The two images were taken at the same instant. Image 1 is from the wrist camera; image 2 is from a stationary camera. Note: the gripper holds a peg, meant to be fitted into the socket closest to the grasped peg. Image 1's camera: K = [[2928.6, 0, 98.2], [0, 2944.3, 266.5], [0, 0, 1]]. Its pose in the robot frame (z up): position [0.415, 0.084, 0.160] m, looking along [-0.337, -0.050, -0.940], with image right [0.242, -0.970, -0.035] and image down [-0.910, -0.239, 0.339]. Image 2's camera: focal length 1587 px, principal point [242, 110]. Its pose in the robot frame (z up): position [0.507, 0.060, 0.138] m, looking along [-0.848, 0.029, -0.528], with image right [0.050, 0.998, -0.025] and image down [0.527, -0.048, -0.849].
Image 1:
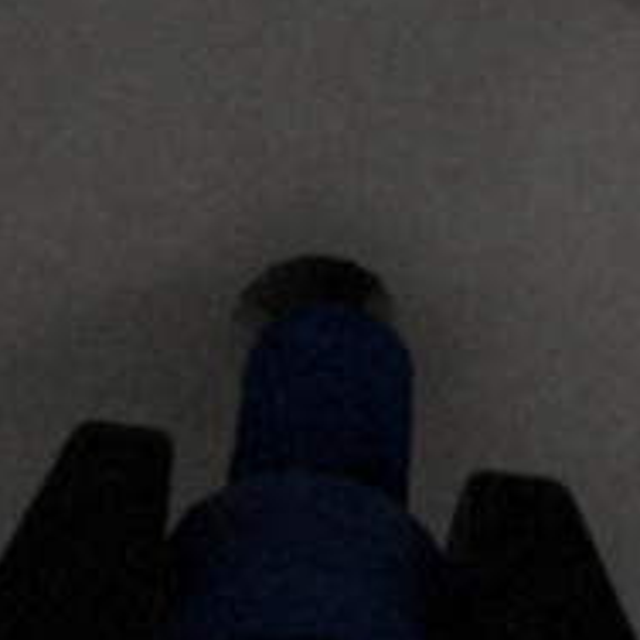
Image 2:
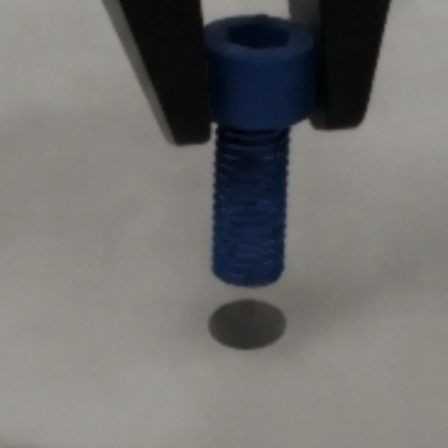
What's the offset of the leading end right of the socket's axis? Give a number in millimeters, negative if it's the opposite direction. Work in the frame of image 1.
0
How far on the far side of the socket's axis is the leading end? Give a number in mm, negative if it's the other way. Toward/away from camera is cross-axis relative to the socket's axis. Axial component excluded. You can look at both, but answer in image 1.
-2
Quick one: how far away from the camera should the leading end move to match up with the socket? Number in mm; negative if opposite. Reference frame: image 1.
2
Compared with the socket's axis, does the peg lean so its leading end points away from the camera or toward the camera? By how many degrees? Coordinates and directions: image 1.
toward, 5 degrees
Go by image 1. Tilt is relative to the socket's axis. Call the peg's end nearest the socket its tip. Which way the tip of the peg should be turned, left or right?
It should be turned to the left.
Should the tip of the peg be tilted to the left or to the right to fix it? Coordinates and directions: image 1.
The tip should be tilted to the left.
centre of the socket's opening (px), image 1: [316, 339]
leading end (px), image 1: [329, 372]
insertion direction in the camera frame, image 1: [0.03, -0.34, 0.94]
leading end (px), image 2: [247, 271]
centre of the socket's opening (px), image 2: [247, 323]
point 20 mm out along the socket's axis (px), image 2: [242, 181]
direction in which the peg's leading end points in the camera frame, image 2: [-0.03, 0.90, 0.43]
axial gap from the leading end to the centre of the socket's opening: 9 mm
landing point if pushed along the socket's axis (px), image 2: [249, 333]
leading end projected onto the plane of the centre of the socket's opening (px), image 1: [322, 306]
